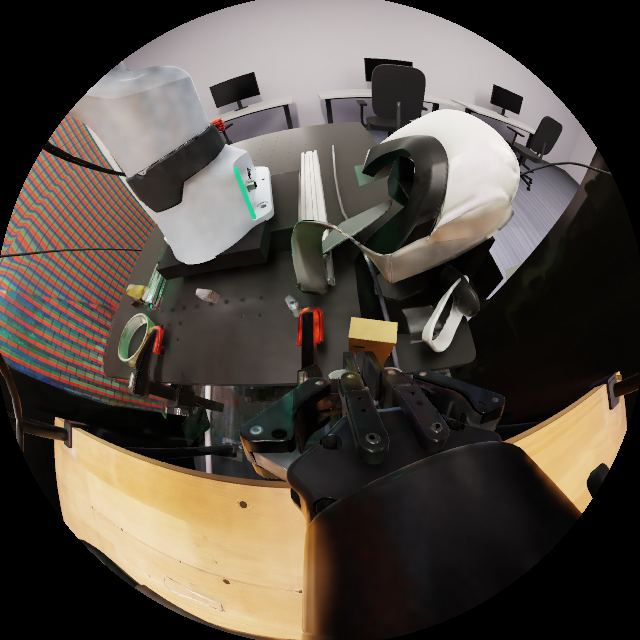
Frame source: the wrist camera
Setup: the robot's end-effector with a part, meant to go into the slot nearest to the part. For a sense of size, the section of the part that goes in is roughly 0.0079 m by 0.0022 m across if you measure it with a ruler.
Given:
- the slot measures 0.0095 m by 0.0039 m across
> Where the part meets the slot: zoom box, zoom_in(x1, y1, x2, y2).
zoom_in(310, 310, 410, 410)
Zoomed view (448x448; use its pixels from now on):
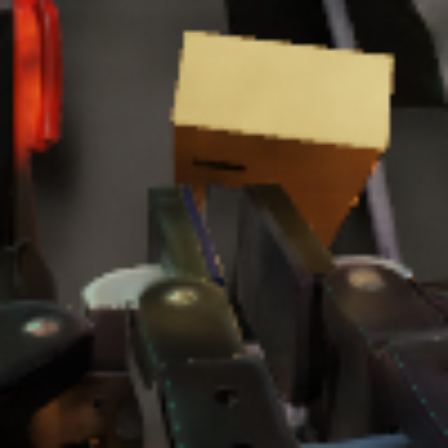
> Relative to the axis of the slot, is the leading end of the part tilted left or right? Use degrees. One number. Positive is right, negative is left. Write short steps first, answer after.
Leading end at [229, 186]
10 mm back along its center line: [219, 241]
If it were straight, that would be at [222, 240]
The difference has a component of 2.5 px left
At about 5.66 px/mm, that's 2.5 / 5.66 = 0.4 mm
Its rear end leans asin(0.4 / 10) = 2° that way, so its leading end points right
Answer: 2
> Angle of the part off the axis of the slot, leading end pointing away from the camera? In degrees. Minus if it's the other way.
-13
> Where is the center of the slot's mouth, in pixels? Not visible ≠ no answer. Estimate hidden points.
[219, 165]
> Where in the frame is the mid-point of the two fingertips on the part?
[213, 240]
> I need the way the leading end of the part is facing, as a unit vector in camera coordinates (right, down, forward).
[0.20, -0.96, 0.18]
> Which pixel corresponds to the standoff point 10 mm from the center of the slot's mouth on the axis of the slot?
[212, 218]
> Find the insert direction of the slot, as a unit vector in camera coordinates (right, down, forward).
[0.19, -0.89, 0.41]
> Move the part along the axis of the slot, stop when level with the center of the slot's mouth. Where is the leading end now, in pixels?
[232, 164]
